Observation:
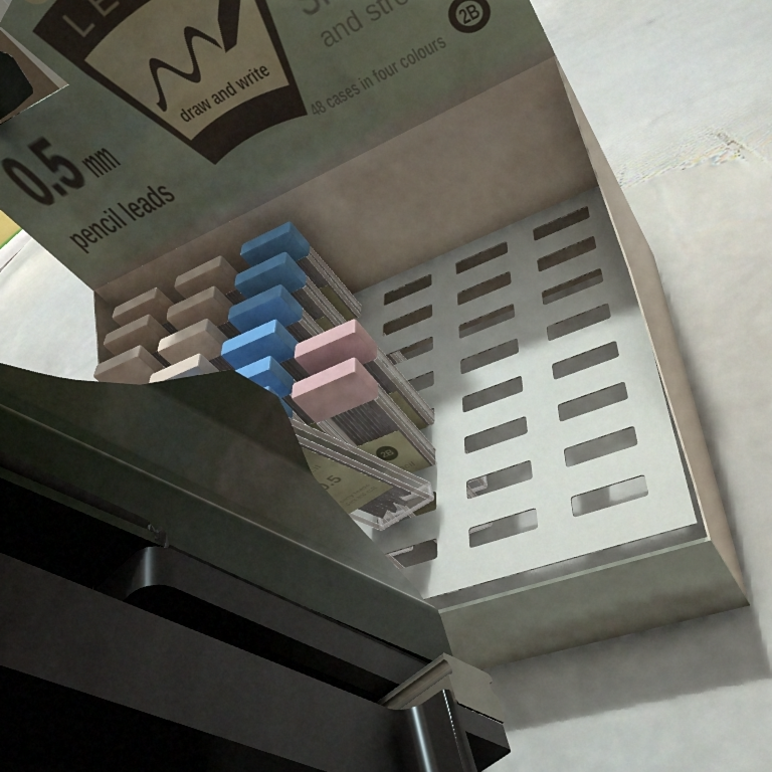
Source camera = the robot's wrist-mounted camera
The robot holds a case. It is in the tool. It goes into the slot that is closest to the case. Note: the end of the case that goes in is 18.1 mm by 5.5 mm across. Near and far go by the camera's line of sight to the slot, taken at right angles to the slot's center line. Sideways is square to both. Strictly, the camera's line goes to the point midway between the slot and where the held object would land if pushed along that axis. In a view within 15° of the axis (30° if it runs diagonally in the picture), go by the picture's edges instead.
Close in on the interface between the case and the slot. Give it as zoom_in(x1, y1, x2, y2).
zoom_in(270, 340, 520, 590)
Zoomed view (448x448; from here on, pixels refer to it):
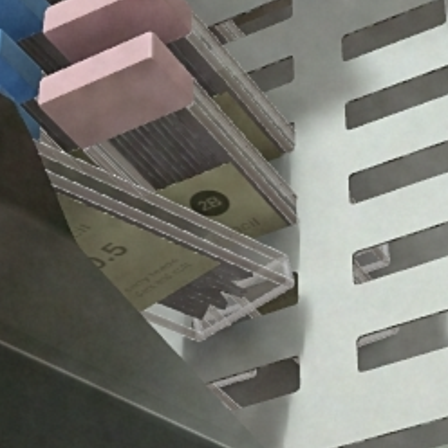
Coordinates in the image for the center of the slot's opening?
(244, 304)
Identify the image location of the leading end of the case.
(244, 299)
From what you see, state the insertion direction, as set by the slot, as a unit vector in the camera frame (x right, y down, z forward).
[0.51, 0.59, 0.63]
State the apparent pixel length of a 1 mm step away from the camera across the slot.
5.0
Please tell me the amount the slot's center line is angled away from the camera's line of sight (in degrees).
44.7
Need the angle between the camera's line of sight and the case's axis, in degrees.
42.4
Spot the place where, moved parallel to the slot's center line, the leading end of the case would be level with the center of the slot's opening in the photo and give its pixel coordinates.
(255, 310)
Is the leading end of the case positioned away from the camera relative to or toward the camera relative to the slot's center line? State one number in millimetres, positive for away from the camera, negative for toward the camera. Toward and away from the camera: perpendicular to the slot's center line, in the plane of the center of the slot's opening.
-2.4
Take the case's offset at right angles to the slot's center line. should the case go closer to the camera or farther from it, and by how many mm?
farther from the camera, 2.4 mm
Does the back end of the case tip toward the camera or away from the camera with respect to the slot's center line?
Toward
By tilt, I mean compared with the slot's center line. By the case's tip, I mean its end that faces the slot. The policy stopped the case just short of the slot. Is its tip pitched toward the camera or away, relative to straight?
Its tip is pitched away from the camera.
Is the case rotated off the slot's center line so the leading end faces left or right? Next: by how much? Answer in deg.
15.0° right
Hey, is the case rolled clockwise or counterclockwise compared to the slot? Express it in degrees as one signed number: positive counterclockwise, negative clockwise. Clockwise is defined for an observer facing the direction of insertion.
6.5
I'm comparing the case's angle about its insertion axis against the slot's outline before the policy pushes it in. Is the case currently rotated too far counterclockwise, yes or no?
Yes.
